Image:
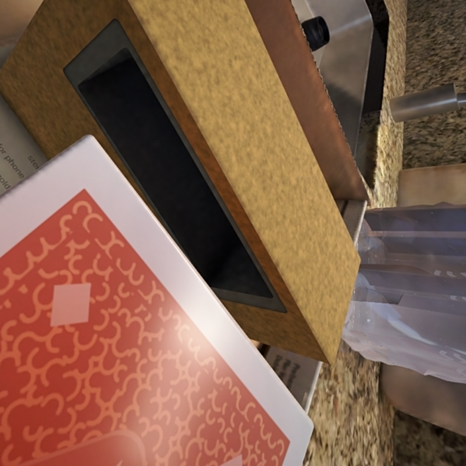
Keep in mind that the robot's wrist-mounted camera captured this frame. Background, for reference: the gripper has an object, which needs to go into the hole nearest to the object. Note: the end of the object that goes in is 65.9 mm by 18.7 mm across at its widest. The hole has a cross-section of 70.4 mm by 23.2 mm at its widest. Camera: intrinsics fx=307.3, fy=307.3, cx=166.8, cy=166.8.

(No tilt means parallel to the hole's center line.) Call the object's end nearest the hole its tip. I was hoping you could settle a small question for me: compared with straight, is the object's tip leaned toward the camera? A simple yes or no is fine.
Yes
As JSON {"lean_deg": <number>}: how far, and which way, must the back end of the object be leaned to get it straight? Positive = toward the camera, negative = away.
{"lean_deg": 4}
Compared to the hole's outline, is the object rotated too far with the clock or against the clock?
against
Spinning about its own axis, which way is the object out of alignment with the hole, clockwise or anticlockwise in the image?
It's out anticlockwise.
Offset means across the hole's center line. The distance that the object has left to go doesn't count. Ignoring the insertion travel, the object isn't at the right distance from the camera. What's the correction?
Move it farther from the camera.
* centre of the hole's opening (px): (177,193)
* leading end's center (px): (185,290)
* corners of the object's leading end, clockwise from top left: (55,157), (92,129), (316,424), (240,384)
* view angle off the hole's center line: 55°
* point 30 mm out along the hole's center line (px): (91,287)
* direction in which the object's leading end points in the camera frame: [0.60, -0.58, 0.55]
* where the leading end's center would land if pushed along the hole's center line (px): (236,215)
